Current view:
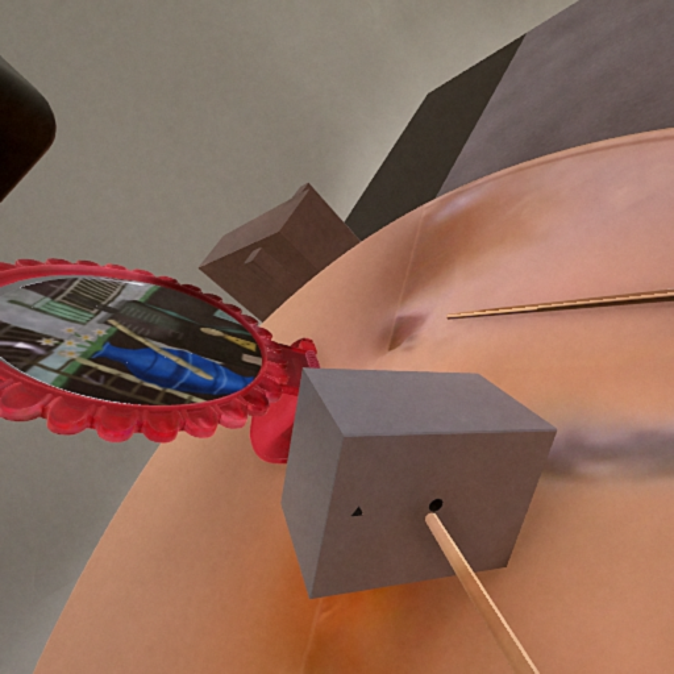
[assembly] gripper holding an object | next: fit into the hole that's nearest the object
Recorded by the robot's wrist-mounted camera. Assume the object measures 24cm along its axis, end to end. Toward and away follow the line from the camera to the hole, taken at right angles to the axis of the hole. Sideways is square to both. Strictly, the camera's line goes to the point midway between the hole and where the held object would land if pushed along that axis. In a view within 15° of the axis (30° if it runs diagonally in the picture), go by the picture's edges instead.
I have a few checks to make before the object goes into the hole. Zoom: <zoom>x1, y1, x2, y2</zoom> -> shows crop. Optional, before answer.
<zoom>390, 450, 530, 590</zoom>
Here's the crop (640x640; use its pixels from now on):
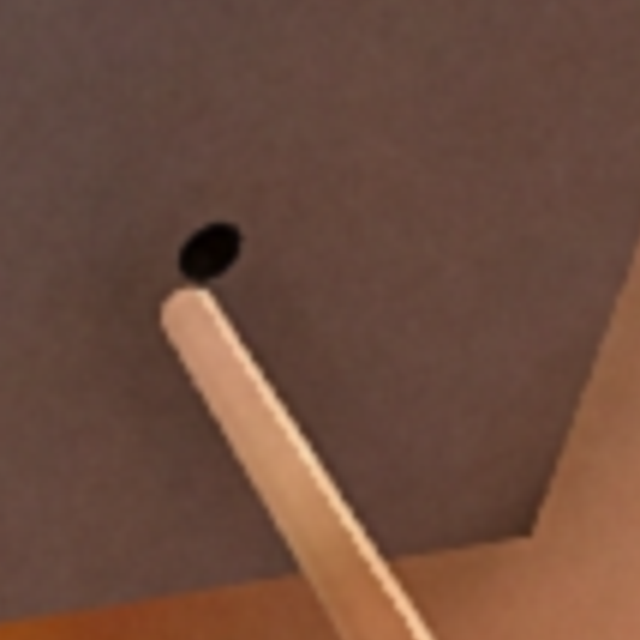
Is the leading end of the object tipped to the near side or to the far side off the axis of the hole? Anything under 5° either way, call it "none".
far side
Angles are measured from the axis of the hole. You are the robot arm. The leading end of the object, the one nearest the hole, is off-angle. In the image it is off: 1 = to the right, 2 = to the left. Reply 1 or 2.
1
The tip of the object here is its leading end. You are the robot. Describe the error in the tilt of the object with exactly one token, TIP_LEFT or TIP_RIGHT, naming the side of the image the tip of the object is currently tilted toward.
TIP_RIGHT
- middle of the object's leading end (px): (188, 313)
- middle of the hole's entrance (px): (210, 252)
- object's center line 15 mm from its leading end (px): (280, 464)
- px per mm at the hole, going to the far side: 9.7
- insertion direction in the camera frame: [-0.32, -0.35, 0.88]
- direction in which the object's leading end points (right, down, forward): [-0.17, -0.21, 0.96]
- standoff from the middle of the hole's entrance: 4.4 mm
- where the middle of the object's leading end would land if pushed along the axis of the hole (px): (156, 268)
